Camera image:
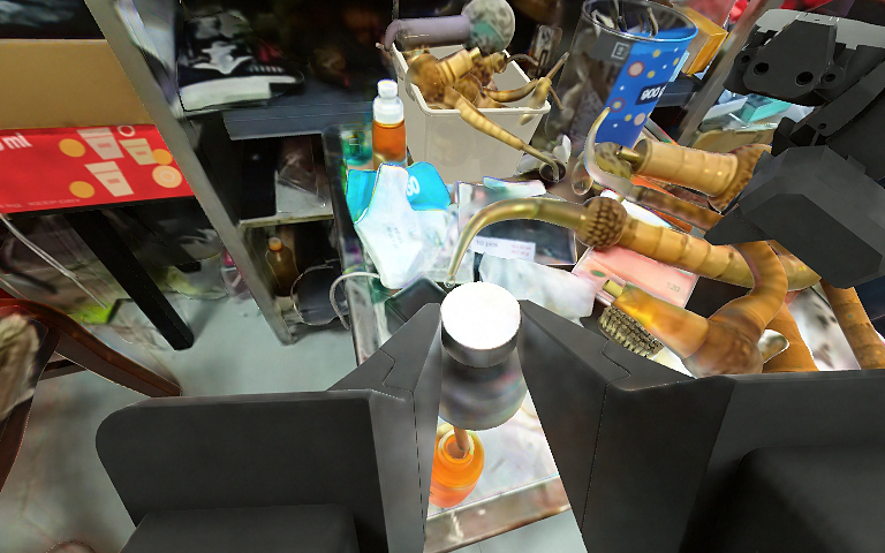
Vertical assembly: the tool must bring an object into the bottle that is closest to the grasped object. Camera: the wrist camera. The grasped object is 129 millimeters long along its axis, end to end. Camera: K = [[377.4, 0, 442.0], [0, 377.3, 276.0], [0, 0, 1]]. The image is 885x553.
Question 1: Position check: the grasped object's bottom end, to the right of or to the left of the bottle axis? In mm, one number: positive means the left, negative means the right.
+0.7
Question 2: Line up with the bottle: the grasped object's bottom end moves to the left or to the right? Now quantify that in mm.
0.7 mm right
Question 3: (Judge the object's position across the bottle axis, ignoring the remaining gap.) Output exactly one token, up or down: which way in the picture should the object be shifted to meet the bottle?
up
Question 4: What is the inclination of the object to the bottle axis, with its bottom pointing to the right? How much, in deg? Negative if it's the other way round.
+5.7
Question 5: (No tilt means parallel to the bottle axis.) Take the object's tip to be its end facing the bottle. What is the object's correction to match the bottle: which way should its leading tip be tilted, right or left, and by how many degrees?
Left, 5.7 degrees
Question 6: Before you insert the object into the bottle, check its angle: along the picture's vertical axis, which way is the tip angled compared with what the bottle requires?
Down
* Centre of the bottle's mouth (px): (457, 445)
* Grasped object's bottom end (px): (463, 445)
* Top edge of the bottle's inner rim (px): (457, 433)
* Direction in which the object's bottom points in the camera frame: [0.02, 0.63, 0.77]
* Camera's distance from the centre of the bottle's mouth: 25.4 cm
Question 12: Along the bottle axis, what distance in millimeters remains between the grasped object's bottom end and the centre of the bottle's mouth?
Unclear from nearly end-on: about 12 to 38 mm. A side view would help.
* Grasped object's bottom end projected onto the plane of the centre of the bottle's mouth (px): (456, 457)
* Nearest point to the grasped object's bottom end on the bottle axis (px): (464, 432)
